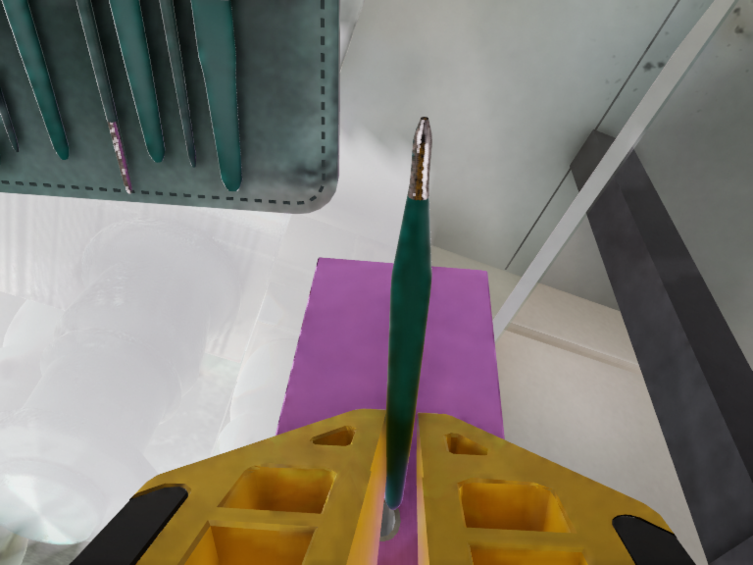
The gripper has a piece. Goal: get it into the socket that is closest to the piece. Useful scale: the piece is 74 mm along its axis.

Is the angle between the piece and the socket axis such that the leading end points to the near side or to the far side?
far side
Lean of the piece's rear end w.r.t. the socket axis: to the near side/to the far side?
near side
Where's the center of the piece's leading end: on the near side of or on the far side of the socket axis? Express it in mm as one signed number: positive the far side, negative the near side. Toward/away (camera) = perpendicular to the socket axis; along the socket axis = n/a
-2
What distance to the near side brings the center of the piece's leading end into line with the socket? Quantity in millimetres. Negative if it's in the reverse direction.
-2
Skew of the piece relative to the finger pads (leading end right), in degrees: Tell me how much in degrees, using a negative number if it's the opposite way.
-2.9
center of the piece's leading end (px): (393, 506)
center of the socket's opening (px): (371, 517)
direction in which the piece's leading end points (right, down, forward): [-0.03, 0.76, 0.65]
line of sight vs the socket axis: 30.2 degrees
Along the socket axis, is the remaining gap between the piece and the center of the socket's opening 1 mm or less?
no
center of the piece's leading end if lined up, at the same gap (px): (373, 493)
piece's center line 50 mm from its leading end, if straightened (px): (417, 289)
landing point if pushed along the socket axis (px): (390, 530)
